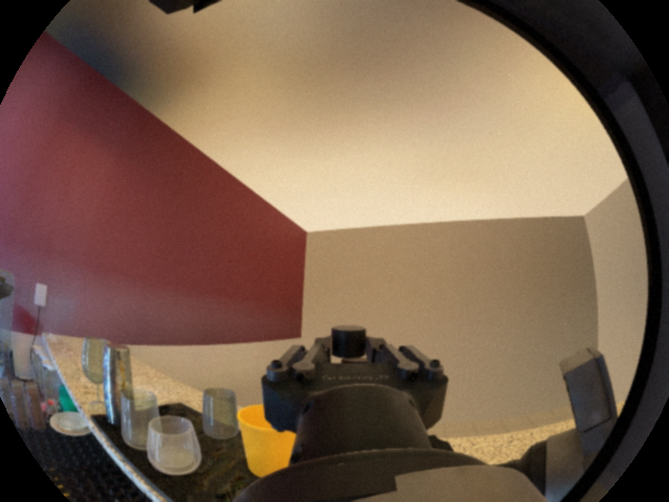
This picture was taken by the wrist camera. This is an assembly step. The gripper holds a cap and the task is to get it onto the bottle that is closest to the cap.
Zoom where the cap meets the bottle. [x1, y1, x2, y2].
[290, 280, 400, 390]
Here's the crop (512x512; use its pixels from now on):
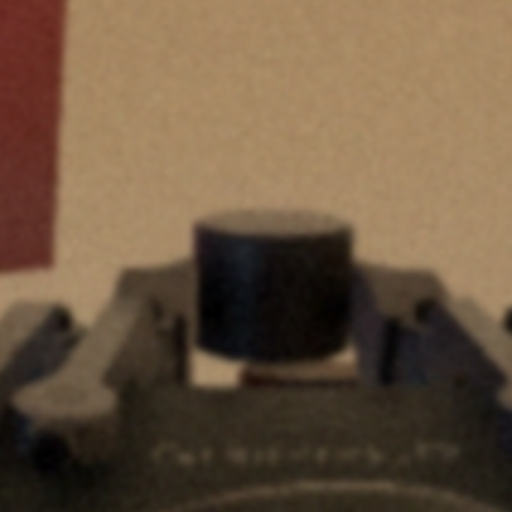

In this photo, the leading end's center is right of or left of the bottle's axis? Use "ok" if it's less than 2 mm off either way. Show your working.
Leading end at (271, 341), bottle at (309, 368)
Gap along the axis ≈ 6.0 mm
Pushed straight on, it lands at (270, 371)
Its miss has a component of 38.7 px left
Scale that way ≈ 5.12 px/mm
Offset = 38.7 / 5.12 = 7.6 mm
=> Left

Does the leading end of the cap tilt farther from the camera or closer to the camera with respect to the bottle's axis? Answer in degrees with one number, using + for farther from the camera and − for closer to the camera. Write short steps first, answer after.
If it were straight, the cap would be seen about 82° from end-on
It's seen about 74° from end-on
Its upper end leans 82 - 74 = 8° closer to the camera, so its leading end points farther from the camera
=> 8
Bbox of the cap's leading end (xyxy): [191, 321, 350, 364]
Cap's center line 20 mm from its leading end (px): (274, 241)
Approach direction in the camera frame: [-0.03, 0.96, -0.26]
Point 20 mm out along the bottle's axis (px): (312, 269)
